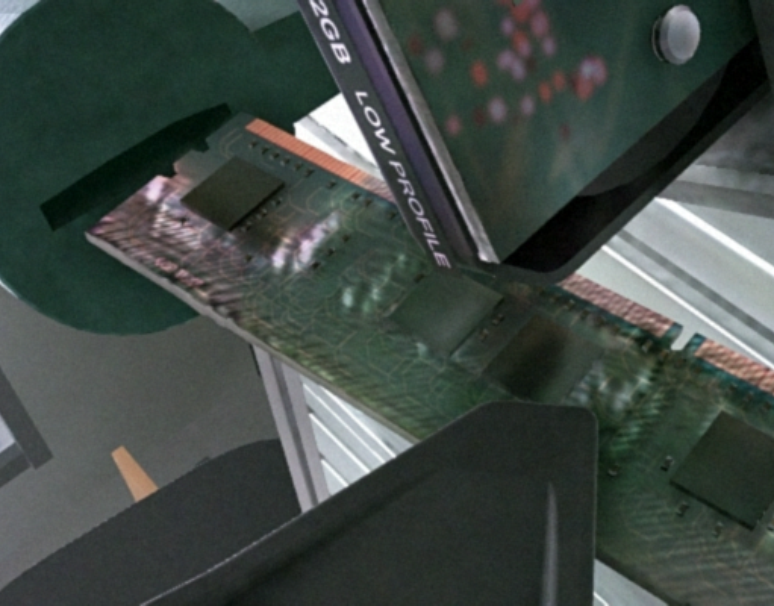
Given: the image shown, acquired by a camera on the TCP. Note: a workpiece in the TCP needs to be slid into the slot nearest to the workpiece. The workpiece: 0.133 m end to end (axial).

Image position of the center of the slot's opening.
[140, 162]
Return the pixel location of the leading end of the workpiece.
[167, 172]
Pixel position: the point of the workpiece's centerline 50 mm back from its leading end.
[454, 331]
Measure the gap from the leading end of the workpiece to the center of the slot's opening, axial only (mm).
11 mm
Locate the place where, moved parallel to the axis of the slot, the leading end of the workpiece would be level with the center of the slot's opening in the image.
[139, 163]
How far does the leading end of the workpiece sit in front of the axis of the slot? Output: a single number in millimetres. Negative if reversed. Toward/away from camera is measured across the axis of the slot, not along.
0
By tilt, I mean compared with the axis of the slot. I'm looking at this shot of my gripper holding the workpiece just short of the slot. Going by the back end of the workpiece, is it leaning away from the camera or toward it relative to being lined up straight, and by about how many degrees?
Away from the camera, 26.7°
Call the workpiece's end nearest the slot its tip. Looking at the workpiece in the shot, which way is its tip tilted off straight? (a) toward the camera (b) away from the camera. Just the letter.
a
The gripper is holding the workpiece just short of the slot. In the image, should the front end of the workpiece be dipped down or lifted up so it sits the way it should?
down
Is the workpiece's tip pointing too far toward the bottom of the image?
No
